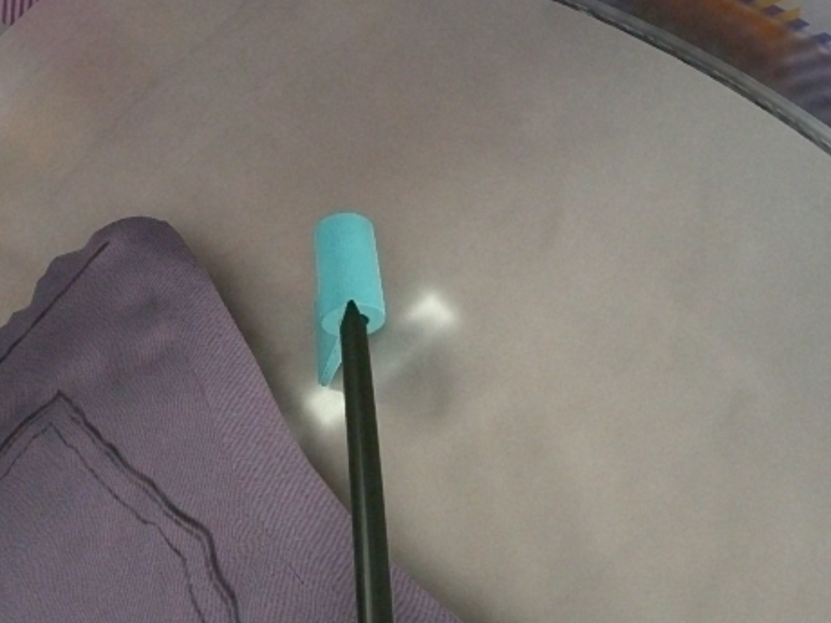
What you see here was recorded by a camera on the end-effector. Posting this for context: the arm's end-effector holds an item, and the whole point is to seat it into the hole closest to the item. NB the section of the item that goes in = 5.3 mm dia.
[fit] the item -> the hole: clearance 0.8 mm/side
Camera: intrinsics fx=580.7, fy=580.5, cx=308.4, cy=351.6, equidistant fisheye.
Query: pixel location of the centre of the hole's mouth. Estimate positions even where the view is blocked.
(353, 321)
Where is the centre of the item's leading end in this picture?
(350, 302)
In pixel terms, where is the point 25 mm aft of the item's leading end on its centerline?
(360, 406)
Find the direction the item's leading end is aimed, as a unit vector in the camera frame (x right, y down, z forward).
[-0.02, -0.78, 0.63]
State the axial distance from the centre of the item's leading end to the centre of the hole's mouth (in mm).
0 mm
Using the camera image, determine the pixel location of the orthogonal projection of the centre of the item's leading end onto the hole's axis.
(353, 323)
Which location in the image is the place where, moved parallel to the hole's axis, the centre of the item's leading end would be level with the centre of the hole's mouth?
(350, 301)
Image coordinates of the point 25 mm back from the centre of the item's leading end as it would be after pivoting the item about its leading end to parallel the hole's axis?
(362, 420)
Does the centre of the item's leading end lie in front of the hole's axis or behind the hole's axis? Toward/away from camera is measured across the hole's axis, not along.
In front
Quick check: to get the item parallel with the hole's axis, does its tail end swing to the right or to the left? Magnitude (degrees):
Right, 1°
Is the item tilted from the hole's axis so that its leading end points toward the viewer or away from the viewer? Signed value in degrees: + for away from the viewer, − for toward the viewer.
12
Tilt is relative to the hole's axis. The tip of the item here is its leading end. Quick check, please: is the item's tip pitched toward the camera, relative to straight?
No
